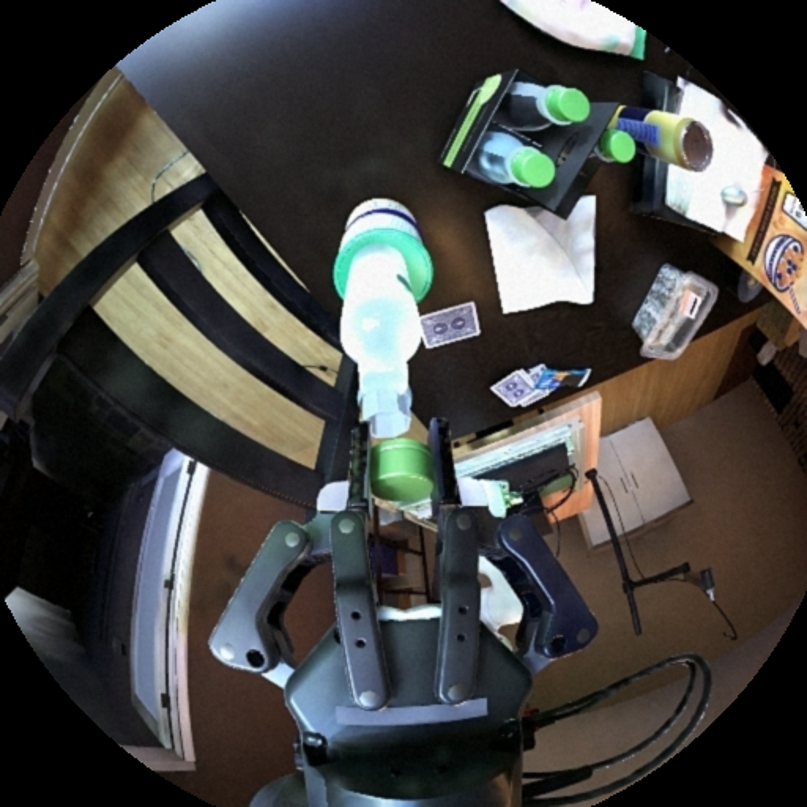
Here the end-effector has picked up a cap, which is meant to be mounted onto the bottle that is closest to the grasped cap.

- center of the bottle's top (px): (386, 424)
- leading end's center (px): (400, 456)
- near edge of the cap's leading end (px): (399, 438)
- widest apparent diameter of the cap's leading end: 64 px
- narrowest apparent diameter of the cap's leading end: 32 px
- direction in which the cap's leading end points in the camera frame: [-0.03, -0.76, 0.65]
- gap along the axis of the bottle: 13.8 mm
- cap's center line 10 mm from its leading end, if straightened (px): (402, 476)
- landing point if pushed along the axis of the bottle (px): (398, 429)

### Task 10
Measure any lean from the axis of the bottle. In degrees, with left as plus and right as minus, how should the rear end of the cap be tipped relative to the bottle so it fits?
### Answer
-3°

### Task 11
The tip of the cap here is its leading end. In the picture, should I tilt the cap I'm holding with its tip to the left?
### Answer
Yes

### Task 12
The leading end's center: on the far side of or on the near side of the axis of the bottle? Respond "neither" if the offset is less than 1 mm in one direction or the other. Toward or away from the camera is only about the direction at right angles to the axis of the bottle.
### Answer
far side
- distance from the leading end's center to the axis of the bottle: 7.0 mm
